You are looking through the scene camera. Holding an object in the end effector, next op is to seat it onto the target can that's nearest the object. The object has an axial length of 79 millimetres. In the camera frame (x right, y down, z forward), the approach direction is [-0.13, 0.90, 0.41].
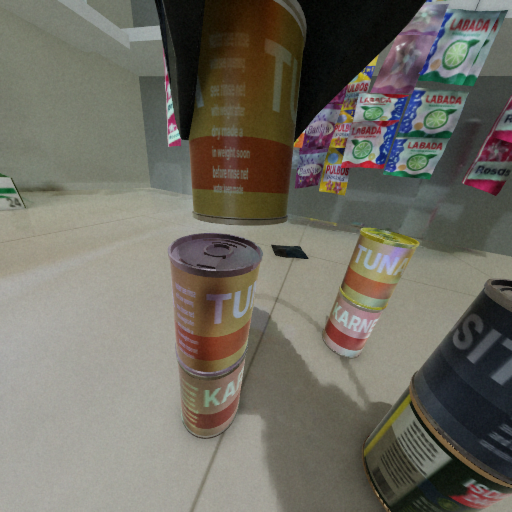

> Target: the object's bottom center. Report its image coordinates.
(241, 217)
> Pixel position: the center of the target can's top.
(217, 247)
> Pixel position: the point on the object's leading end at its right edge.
(285, 218)
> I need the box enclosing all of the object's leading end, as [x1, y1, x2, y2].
[192, 211, 287, 225]
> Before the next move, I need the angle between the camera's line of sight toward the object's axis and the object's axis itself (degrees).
82°
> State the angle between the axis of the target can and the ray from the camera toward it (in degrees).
67°
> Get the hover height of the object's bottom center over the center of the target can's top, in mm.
17.9 mm
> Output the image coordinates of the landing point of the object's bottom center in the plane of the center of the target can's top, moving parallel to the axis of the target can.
(238, 245)
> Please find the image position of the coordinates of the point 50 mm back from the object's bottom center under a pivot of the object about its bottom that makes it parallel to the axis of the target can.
(250, 112)
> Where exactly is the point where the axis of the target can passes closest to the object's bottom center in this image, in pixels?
(219, 217)
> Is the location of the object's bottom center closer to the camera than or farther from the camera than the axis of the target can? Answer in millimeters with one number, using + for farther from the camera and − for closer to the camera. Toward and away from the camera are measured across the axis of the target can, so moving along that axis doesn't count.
5.1
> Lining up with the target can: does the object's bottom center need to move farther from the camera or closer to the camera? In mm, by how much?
Closer, 5.1 mm
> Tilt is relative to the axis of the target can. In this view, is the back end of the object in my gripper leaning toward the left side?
Yes
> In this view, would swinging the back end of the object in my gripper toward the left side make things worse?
Yes
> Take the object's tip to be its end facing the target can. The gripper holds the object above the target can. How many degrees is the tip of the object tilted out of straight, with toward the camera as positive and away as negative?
+6°
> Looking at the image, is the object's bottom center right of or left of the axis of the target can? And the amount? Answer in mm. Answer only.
Right, 12.2 mm
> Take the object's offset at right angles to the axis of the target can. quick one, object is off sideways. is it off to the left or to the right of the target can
to the right
